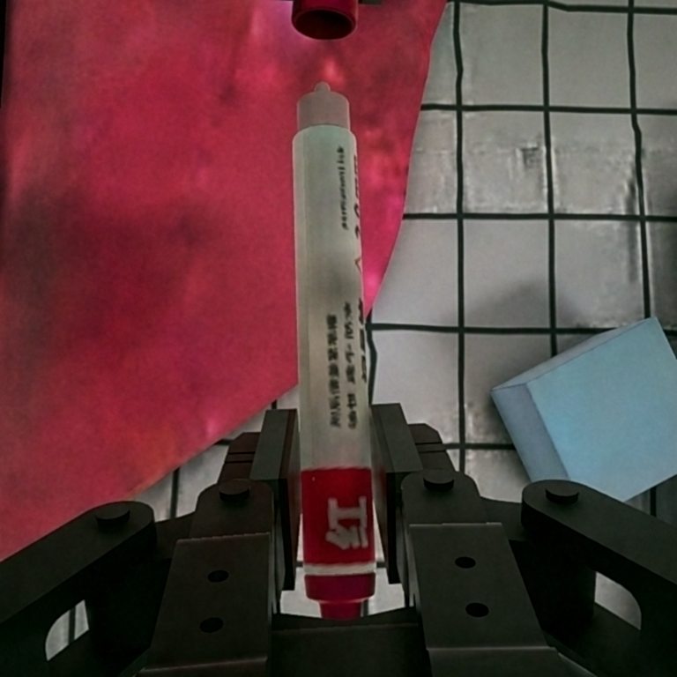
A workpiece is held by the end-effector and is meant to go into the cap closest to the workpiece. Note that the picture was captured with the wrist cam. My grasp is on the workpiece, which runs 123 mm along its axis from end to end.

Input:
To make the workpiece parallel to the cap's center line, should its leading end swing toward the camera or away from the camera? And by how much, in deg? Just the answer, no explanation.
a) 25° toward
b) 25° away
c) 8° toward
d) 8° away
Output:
c

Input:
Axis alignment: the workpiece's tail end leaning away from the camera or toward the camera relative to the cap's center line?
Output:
Toward

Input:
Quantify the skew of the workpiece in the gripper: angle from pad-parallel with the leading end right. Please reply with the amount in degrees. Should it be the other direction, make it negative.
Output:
1

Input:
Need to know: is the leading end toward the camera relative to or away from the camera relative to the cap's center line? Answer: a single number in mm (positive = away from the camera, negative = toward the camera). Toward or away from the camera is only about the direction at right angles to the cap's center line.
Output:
-2.3

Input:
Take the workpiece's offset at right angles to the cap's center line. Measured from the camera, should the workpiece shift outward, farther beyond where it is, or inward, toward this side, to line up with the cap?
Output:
Outward

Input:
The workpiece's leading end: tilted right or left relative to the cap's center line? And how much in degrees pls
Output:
5° left

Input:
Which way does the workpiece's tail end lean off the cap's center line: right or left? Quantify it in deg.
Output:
5° right

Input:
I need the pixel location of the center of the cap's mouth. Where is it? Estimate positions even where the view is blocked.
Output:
[323, 25]

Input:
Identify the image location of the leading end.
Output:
[322, 83]

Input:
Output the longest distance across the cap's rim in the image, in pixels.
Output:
56

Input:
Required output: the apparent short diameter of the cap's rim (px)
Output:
29

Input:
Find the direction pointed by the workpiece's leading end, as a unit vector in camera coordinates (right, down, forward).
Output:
[-0.04, -0.97, 0.23]

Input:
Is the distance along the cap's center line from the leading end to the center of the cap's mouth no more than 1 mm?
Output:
No

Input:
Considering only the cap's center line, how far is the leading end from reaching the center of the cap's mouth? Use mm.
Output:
16.0 mm

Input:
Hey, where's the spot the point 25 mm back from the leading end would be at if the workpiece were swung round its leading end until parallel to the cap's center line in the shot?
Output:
[316, 183]

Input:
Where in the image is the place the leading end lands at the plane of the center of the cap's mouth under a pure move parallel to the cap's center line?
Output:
[325, 20]

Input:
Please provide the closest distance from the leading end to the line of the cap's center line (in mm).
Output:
2.3
